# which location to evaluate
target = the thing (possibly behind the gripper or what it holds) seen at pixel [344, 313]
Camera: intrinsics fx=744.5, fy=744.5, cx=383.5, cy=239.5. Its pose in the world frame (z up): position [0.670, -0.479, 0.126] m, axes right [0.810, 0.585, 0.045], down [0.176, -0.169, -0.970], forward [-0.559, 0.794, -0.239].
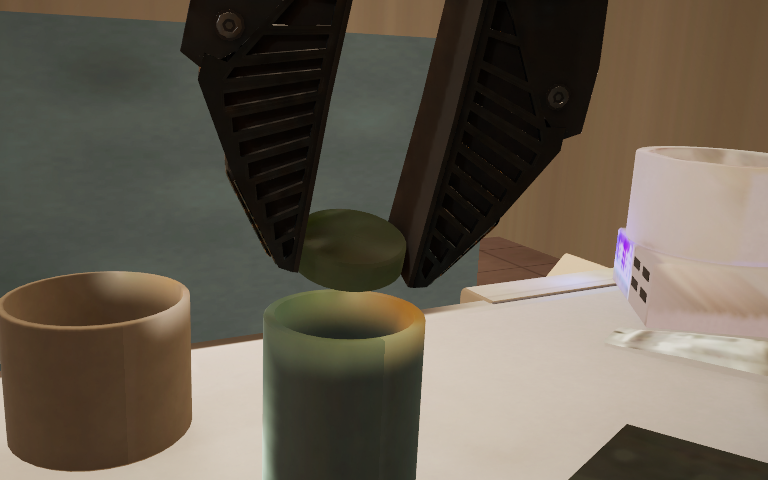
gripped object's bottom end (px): (346,260)
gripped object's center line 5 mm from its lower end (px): (349,242)
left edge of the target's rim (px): (274,311)
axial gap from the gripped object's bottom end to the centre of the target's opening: 13 mm
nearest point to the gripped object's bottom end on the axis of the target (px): (346,261)
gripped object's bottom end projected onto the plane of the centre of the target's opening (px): (344,313)

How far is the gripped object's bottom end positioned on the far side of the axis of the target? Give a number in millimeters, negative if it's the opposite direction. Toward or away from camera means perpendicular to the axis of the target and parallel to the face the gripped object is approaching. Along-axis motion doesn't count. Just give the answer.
0

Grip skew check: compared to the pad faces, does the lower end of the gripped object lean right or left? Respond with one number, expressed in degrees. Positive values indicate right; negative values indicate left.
7

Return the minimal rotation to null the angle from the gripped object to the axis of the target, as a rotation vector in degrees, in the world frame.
[-9, -14, 0]

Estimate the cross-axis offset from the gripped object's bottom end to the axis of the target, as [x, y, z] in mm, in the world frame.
[0.1, -0.1, 0.0]

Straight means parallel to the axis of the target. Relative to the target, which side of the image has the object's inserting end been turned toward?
Left

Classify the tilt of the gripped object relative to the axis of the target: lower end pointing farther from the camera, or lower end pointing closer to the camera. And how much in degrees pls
16° farther

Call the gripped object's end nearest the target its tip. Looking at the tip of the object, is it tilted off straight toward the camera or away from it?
Away

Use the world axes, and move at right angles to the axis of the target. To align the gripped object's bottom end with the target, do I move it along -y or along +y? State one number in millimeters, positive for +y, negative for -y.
0

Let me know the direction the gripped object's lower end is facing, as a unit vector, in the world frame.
[-0.25, 0.16, -0.96]
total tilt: 17°
